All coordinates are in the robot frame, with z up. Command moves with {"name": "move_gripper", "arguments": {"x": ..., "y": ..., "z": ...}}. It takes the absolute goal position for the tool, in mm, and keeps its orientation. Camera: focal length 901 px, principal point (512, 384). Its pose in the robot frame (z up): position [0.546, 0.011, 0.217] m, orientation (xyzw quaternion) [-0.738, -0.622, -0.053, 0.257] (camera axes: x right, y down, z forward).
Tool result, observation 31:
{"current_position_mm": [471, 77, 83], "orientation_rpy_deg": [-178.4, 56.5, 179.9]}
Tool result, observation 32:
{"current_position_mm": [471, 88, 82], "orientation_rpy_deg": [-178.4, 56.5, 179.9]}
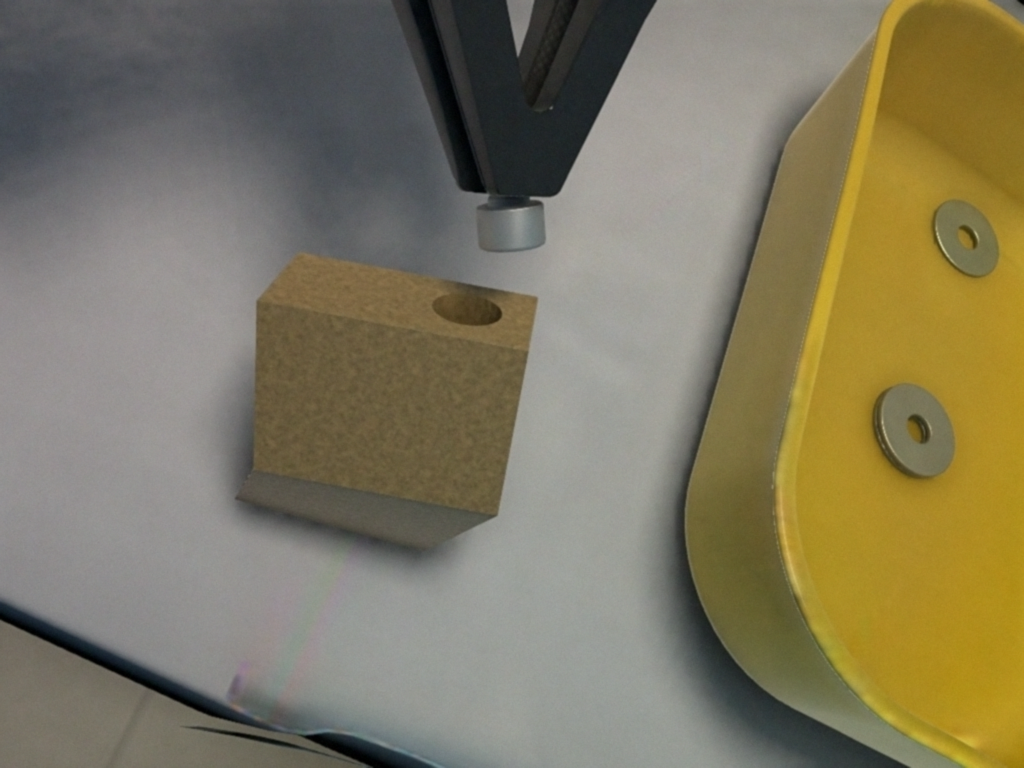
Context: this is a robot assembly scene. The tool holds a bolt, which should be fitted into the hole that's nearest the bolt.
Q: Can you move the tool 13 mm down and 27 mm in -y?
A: {"name": "move_gripper", "arguments": {"x": 471, "y": 61, "z": 69}}
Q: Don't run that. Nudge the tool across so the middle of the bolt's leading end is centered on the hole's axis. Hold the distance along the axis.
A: {"name": "move_gripper", "arguments": {"x": 470, "y": 81, "z": 82}}
